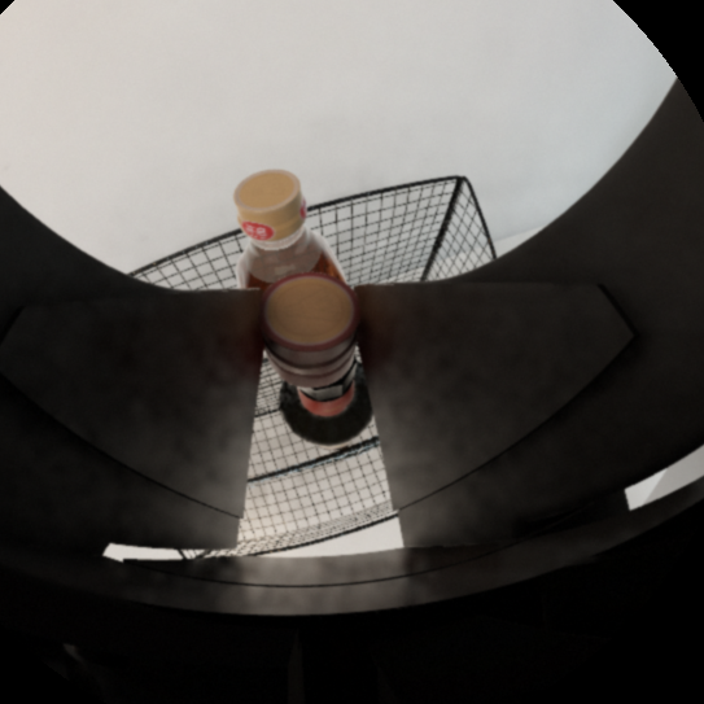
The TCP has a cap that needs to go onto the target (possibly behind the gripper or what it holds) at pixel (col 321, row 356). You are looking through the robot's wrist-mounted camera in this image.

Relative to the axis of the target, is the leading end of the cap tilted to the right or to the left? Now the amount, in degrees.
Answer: Left, 5°
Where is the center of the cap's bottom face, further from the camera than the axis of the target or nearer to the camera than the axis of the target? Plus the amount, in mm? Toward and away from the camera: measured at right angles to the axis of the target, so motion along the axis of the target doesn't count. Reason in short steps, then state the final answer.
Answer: Leading end at [311, 350], target at [321, 356]
Gap along the axis ≈ 5.3 mm
Pushed straight on, it lands at [312, 355]
Its miss has a component of 2.5 px further from the camera
Scale that way ≈ 2.47 px/mm
Offset = 2.5 / 2.47 = 1.0 mm
Answer: Further, 1.0 mm
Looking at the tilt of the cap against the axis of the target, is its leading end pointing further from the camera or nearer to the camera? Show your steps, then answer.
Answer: If it were straight, the cap would be seen about 21° from end-on
It's seen about 32° from end-on
Its upper end leans 32 - 21 = 11° further from the camera, so its leading end points nearer to the camera
Answer: Nearer
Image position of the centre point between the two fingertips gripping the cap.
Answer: [305, 298]
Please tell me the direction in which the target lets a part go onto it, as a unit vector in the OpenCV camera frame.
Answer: [0.08, 0.44, 0.89]
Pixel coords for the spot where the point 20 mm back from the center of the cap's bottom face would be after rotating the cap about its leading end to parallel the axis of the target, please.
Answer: [305, 327]
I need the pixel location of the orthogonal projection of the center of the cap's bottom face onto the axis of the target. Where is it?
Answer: [320, 351]
